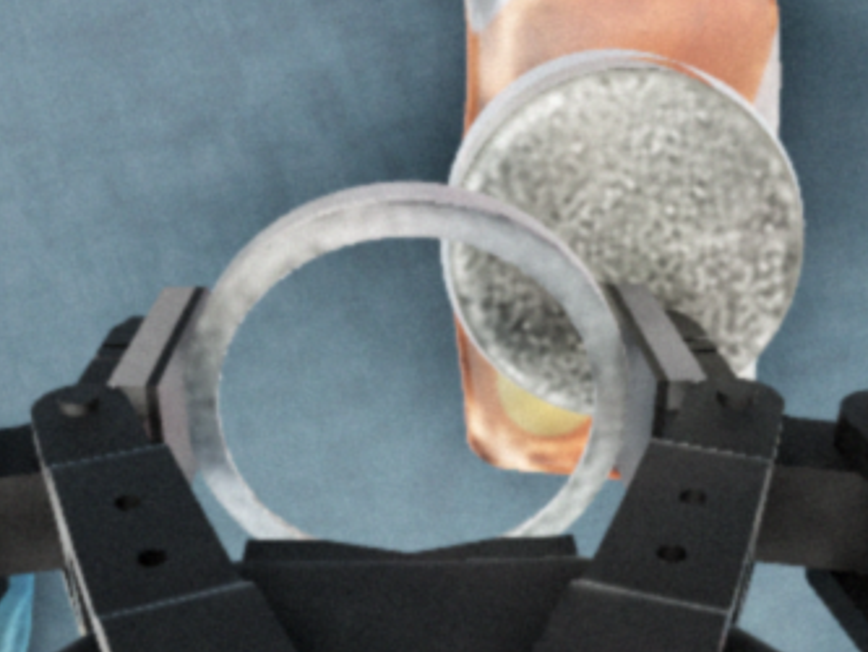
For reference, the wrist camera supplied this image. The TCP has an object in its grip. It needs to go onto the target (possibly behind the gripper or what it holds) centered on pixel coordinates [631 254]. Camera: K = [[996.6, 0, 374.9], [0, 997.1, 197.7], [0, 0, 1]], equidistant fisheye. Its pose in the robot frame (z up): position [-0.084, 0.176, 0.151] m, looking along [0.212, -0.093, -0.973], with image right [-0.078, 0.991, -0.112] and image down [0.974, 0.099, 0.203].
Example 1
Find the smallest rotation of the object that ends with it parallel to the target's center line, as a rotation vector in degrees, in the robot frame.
[6, -5, 0]
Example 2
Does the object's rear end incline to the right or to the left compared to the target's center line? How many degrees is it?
5° right
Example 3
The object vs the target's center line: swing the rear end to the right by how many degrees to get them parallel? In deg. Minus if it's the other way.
-5
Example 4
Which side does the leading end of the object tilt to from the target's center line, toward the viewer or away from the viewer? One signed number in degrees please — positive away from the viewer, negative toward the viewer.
-6
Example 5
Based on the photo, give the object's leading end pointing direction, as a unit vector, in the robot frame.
[-0.08, -0.10, -0.99]
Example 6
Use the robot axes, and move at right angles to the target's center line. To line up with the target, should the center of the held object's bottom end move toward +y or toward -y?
+y
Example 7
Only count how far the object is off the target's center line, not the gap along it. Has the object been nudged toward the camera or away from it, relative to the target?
Away from it
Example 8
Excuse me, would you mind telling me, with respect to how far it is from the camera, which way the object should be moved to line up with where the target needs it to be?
Nearer the camera
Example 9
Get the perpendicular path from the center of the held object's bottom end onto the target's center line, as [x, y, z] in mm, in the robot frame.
[-20.0, 31.6, 0.0]
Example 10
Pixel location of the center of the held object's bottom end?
(406, 389)
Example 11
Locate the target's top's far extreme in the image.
(640, 421)
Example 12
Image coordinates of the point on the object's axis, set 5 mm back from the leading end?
(406, 406)
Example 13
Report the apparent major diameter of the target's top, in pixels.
360
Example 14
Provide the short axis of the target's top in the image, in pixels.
343
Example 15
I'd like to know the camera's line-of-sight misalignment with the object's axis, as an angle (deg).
28
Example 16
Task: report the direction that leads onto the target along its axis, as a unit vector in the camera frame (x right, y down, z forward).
[0.11, -0.20, 0.97]
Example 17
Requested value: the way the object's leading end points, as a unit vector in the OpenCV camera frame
[0.02, -0.29, 0.96]
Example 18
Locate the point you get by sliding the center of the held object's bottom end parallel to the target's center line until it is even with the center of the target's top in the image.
(413, 356)
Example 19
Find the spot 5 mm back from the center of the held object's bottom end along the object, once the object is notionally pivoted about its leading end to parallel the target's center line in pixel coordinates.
(403, 403)
